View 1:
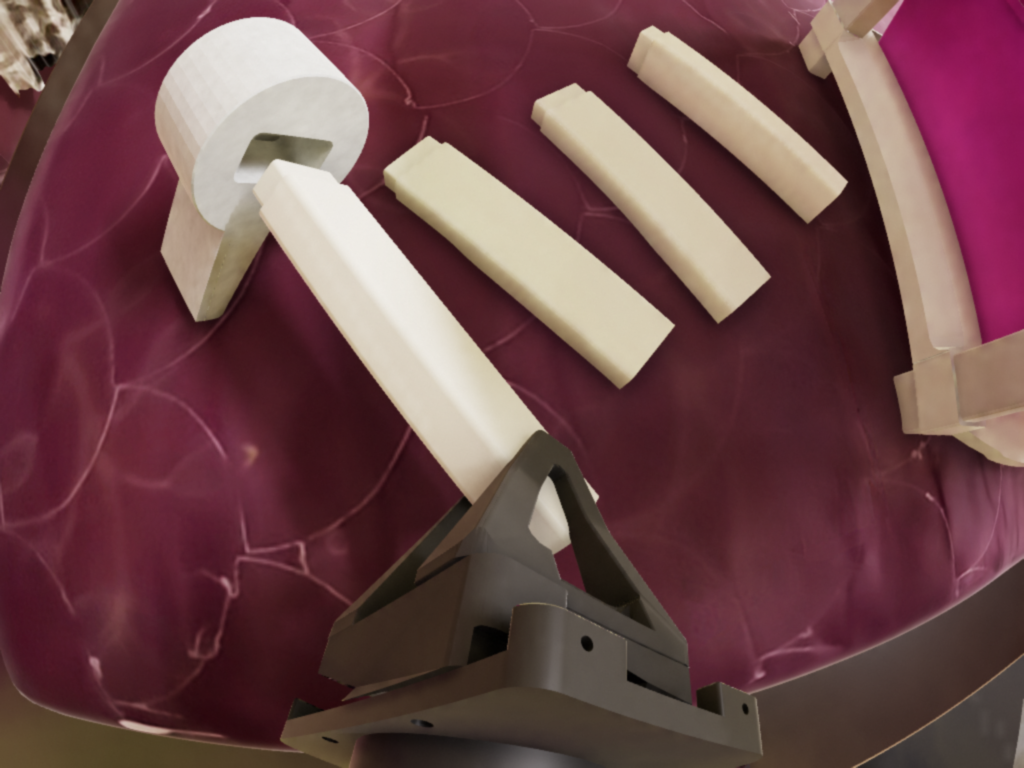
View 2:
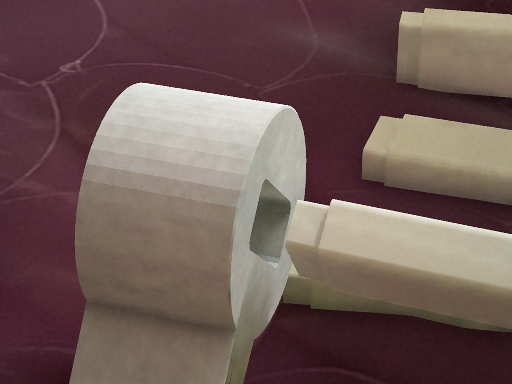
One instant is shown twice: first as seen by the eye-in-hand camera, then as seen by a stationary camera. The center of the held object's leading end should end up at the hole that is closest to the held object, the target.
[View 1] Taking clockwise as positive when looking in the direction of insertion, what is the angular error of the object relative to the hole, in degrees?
9°
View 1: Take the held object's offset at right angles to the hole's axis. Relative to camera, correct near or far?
Near
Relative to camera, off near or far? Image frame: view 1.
Far
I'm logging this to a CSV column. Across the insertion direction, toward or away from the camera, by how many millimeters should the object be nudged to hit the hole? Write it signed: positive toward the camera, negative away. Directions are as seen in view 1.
2
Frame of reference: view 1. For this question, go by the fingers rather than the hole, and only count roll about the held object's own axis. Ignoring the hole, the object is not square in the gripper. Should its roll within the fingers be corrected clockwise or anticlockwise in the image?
Anticlockwise
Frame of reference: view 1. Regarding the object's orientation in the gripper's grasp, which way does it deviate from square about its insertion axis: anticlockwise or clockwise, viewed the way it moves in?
Clockwise
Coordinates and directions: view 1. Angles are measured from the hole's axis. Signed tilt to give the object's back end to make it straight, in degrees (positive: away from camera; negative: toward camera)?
-2°
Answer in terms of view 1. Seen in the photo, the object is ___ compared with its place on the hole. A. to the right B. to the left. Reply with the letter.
B
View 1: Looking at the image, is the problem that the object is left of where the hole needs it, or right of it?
It's left of it.
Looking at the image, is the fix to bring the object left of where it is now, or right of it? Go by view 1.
The fix is to bring it right.
